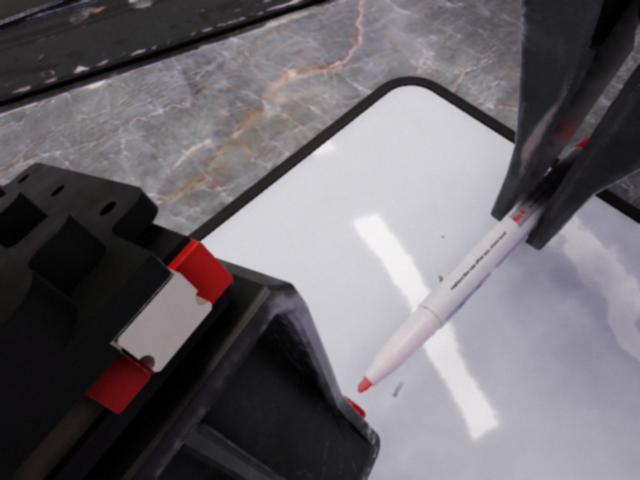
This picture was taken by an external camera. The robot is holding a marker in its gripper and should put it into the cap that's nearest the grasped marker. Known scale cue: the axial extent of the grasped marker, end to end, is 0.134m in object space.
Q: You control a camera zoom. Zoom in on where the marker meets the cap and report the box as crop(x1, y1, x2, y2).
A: crop(280, 280, 430, 430)
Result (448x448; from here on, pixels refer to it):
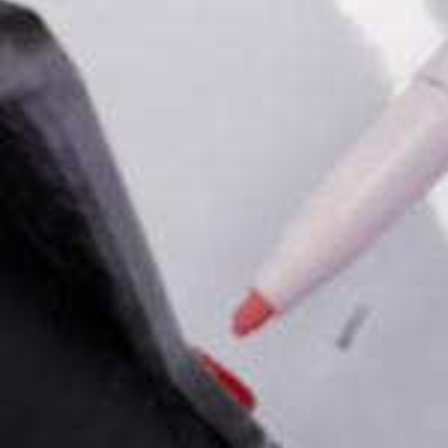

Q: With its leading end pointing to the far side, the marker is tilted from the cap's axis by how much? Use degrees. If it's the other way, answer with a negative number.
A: -2

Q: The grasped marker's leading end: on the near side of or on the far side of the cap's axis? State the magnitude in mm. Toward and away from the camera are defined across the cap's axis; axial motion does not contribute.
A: far side, 8.0 mm

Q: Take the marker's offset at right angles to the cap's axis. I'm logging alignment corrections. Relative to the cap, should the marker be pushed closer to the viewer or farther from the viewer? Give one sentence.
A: It should be pushed closer to the viewer.
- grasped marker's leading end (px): (233, 333)
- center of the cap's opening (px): (210, 368)
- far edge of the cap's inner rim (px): (205, 374)
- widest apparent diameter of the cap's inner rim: 99 px
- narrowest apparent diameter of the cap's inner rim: 15 px
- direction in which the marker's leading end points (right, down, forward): [-0.71, 0.61, -0.35]
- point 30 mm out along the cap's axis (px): (379, 112)

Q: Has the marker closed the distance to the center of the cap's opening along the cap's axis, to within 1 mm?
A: no
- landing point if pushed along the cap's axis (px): (203, 379)
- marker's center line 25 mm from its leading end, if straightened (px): (366, 132)
